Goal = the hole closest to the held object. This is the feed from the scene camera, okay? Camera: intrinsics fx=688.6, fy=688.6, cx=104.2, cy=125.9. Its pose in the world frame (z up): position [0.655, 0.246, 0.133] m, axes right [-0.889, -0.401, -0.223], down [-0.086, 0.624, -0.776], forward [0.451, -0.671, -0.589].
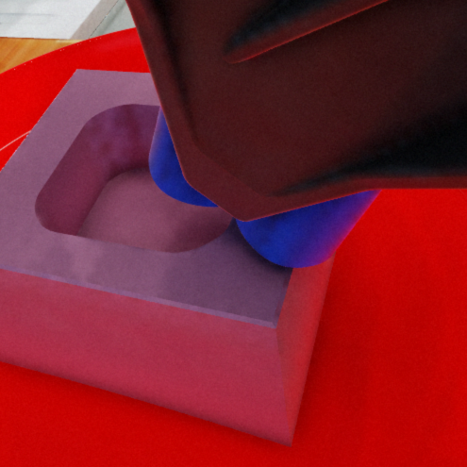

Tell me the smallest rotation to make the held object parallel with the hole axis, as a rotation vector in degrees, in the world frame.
[8, 22, 0]
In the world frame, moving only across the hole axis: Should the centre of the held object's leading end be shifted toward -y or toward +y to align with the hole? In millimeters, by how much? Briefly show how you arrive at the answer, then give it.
Move to the right ≈ -22.3 mm, along [-0.91, -0.42, 0.00]
Move away from the viewer ≈ 13.4 mm, along [0.42, -0.91, 0.00]
y: -22.3 × -0.42 + 13.4 × -0.91 = -2.8 mm
Answer: -y, 2.8 mm
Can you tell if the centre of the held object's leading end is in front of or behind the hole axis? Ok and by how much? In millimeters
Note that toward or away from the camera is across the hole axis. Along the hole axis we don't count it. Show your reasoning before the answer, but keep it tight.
Leading end at (266, 158), hole at (148, 168)
Gap along the axis ≈ 8.9 mm
Pushed straight in, it lands at (270, 194)
Its miss has a component of 46.2 px toward the viewer
Scale that way ≈ 3.44 px/mm
Offset = 46.2 / 3.44 = 13.4 mm
Answer: In front, 13.4 mm
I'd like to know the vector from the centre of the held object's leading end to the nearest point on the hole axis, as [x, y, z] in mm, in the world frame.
[25.9, -2.9, 0.0]
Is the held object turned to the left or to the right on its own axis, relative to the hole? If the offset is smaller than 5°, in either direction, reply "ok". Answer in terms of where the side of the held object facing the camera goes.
Left
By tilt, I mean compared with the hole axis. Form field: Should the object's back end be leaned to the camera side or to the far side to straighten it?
The back end should be leaned 17° to the far side.
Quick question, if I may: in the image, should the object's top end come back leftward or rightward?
It should come back 17° leftward.
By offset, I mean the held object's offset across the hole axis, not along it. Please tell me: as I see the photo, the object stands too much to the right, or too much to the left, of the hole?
Too much to the right
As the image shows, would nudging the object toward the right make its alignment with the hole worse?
Yes
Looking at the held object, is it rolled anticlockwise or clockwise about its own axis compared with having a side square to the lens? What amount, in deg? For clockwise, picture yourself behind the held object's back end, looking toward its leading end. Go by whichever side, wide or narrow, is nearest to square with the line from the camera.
Clockwise, 8°
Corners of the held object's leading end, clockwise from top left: (229, 55), (395, 147), (312, 290), (128, 171)
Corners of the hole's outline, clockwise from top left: (100, 101), (272, 114), (215, 261), (16, 225)
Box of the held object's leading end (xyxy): [128, 55, 395, 290]
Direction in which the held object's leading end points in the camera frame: [-0.08, 0.60, 0.80]
